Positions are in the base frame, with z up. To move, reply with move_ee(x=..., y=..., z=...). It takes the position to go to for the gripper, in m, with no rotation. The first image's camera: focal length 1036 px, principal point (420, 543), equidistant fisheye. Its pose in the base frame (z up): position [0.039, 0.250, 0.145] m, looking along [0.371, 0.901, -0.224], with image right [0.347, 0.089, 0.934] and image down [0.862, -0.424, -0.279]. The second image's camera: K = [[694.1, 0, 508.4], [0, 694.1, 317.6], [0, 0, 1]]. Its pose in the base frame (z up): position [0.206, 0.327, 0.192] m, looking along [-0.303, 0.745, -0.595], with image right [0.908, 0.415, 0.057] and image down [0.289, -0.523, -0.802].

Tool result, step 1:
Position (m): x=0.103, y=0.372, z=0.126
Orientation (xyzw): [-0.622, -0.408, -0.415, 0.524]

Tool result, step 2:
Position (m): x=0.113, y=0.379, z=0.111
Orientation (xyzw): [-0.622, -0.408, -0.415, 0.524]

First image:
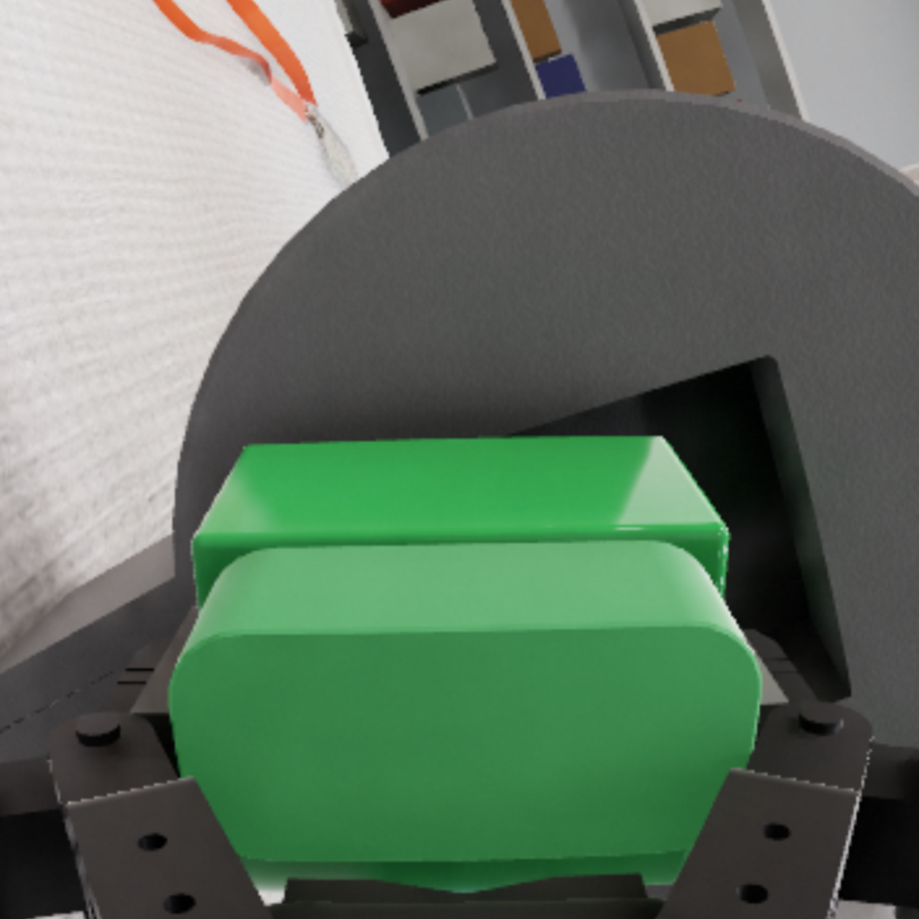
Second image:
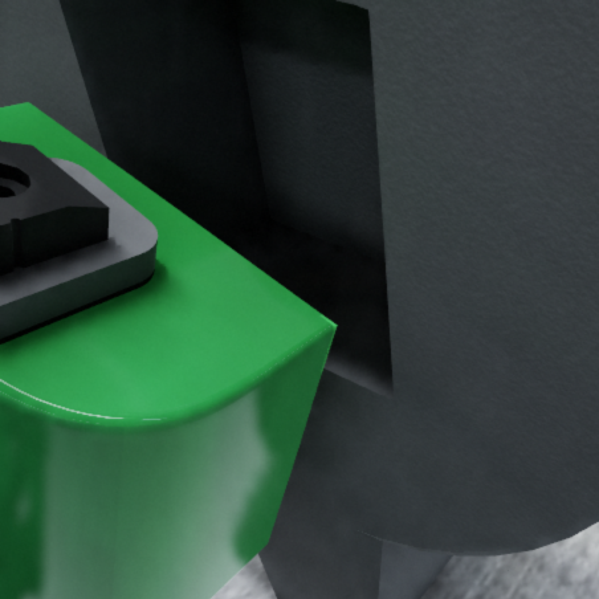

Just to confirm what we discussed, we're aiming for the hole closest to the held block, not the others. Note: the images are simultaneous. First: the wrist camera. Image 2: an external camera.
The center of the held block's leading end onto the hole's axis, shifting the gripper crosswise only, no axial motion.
move_ee(x=0.121, y=0.378, z=0.139)

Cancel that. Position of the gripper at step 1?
x=0.103, y=0.372, z=0.126
